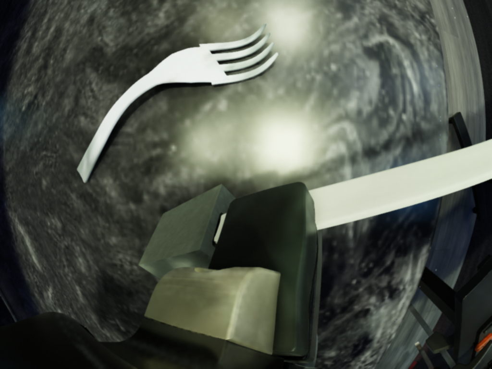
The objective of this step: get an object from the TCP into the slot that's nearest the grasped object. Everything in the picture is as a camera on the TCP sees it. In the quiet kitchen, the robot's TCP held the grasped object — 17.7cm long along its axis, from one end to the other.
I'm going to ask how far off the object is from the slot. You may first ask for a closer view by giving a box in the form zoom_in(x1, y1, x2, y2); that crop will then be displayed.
zoom_in(90, 80, 350, 340)
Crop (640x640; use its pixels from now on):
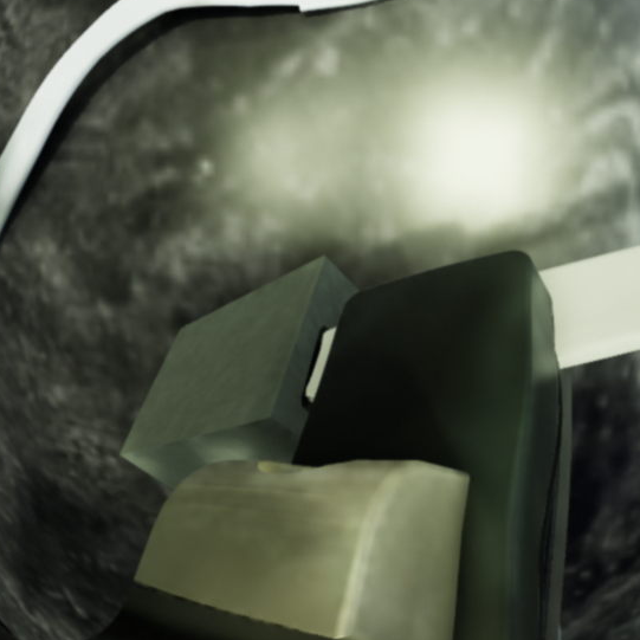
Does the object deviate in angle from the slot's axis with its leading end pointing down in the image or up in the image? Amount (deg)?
up, 7°
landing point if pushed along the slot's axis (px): [291, 378]
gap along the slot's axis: 5.4 mm
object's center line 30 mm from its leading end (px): [570, 317]
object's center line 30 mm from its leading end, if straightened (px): [555, 282]
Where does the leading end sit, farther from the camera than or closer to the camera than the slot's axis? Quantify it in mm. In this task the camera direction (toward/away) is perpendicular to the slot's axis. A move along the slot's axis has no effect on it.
closer, 6.2 mm
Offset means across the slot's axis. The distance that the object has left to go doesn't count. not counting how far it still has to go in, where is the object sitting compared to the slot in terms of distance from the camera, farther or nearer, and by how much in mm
nearer, 6.2 mm
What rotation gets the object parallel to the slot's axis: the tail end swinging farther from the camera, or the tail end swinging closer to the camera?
closer
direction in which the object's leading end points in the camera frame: [-0.85, 0.25, 0.46]
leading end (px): [322, 368]
